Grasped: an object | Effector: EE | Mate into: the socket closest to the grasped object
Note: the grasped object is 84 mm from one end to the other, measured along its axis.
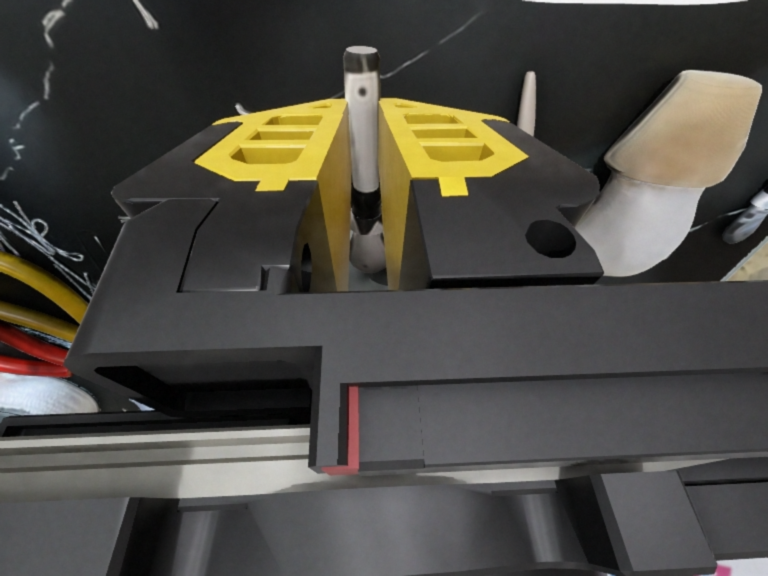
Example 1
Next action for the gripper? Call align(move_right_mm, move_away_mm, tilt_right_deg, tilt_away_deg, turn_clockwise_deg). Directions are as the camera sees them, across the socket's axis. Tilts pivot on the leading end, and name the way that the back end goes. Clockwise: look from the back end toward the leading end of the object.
align(9.2, -1.5, 0, 1, 0)
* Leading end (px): [369, 270]
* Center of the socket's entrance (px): [390, 277]
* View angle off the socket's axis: 37 degrees
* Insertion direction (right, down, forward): [-0.03, 0.58, 0.82]
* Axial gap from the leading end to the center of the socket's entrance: 2.5 mm
